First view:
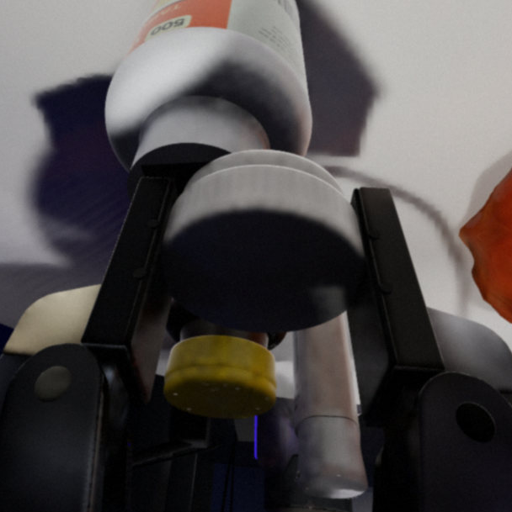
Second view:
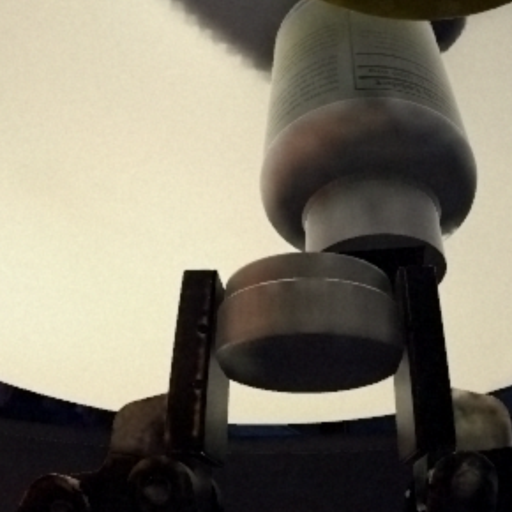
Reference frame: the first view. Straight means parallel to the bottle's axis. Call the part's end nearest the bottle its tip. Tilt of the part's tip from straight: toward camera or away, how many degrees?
Away, 3°
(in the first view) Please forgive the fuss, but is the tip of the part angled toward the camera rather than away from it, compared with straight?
No
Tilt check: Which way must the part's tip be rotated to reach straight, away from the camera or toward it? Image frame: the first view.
The tip must be rotated 3° toward the camera.
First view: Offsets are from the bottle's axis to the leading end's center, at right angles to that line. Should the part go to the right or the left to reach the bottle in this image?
The left
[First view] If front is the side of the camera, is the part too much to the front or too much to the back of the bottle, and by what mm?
Too much to the front, 1.2 mm.
